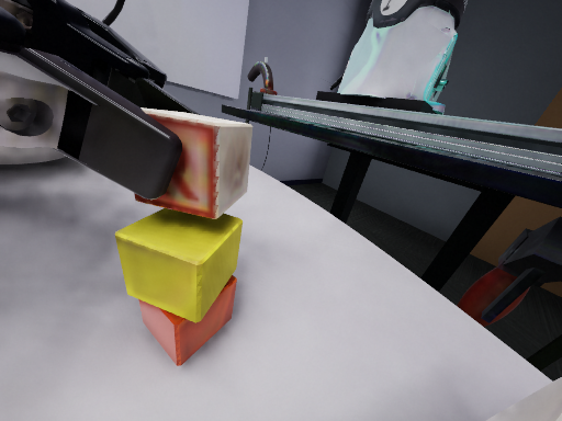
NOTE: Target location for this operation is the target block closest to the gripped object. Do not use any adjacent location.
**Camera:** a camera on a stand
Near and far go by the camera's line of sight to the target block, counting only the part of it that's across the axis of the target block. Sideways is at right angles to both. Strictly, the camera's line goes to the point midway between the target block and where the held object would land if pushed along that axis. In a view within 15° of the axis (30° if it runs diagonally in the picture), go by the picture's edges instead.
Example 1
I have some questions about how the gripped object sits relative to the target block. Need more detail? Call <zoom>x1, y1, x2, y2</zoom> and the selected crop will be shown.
<zoom>30, 90, 250, 310</zoom>
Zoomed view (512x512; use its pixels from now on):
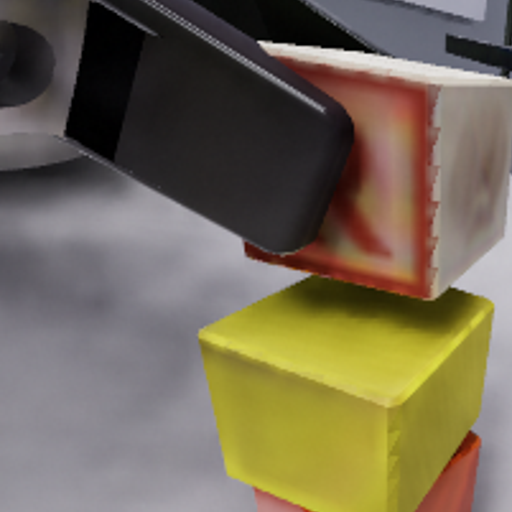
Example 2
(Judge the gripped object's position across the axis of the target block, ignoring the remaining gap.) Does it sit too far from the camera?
Yes.
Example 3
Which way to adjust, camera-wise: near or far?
Near.
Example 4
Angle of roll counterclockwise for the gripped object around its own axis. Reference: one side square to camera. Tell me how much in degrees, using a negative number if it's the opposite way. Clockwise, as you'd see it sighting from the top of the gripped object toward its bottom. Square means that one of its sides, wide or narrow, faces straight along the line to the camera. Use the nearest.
-31.3
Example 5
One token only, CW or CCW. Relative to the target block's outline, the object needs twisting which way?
CW
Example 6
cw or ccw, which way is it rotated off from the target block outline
ccw
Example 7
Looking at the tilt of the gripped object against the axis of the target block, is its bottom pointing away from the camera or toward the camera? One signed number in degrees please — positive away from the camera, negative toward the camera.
-2.1
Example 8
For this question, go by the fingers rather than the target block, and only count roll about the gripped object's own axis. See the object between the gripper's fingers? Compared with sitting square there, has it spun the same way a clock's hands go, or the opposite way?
It has spun the same way as a clock's hands, by 7.0°.
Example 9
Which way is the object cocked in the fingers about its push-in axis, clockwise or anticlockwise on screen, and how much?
clockwise, 7.0°
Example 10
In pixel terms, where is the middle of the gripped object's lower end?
(394, 247)
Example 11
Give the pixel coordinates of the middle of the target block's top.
(369, 311)
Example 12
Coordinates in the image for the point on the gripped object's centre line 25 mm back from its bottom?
(389, 89)
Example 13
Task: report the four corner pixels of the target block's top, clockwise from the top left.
(186, 329), (351, 252), (500, 299), (396, 406)
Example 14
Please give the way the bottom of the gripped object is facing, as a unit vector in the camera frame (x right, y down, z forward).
[-0.15, 0.89, 0.42]
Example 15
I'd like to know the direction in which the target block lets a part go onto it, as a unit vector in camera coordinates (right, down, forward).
[-0.20, 0.88, 0.44]
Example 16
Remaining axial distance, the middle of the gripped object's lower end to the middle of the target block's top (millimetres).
6.6 mm
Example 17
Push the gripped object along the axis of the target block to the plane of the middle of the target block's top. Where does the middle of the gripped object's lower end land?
(393, 281)
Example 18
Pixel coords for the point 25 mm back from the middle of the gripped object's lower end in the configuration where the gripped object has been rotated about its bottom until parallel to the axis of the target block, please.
(396, 91)
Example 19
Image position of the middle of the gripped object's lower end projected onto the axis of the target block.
(368, 274)
